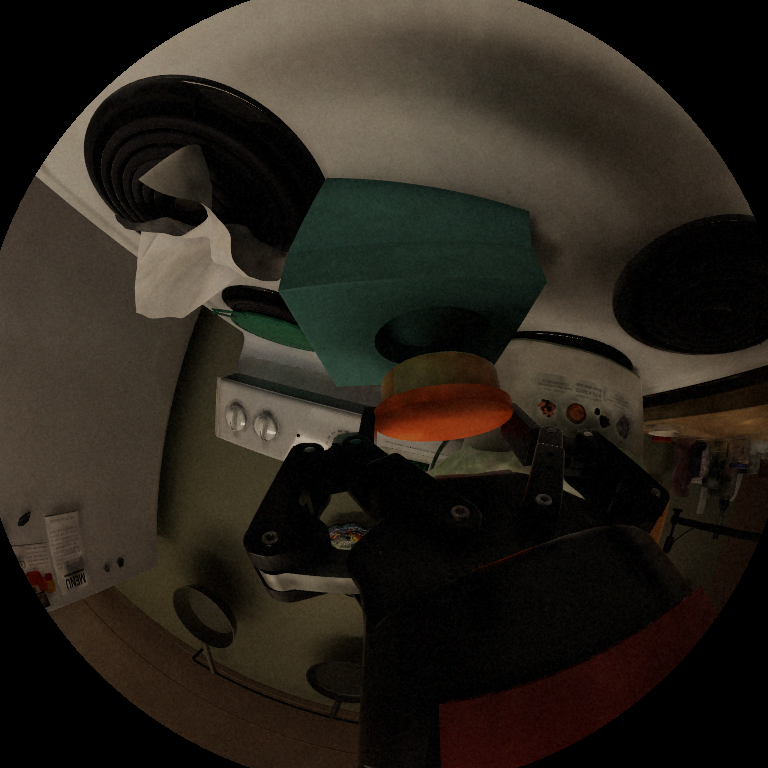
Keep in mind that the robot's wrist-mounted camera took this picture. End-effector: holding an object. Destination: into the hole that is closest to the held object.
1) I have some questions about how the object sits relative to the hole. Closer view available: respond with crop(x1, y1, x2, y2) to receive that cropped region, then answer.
crop(320, 290, 520, 490)
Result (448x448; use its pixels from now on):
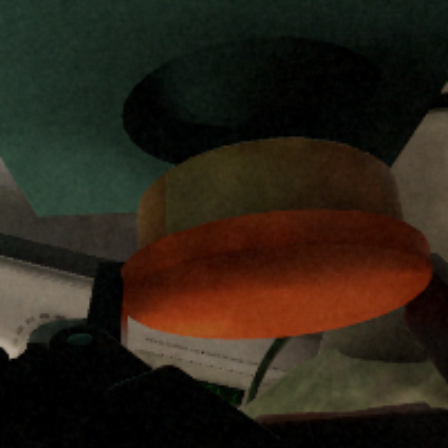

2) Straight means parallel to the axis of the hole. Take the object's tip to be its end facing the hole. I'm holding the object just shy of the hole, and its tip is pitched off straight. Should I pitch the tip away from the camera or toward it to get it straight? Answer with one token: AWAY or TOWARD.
TOWARD

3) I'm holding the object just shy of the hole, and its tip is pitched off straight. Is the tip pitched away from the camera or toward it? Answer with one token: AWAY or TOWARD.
AWAY

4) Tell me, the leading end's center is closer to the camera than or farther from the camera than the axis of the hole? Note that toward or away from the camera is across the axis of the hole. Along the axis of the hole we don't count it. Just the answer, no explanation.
Farther

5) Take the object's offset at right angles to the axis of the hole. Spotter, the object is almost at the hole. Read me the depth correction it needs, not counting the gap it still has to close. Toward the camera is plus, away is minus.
+10 mm
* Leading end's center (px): x=267, y=202
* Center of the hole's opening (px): x=257, y=117
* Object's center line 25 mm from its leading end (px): x=277, y=293
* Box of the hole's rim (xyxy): [122, 37, 390, 172]
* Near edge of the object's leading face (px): x=260, y=135
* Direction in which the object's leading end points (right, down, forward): [-0.01, -0.90, 0.43]
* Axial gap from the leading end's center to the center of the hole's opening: 20 mm
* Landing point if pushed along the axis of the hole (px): x=260, y=134
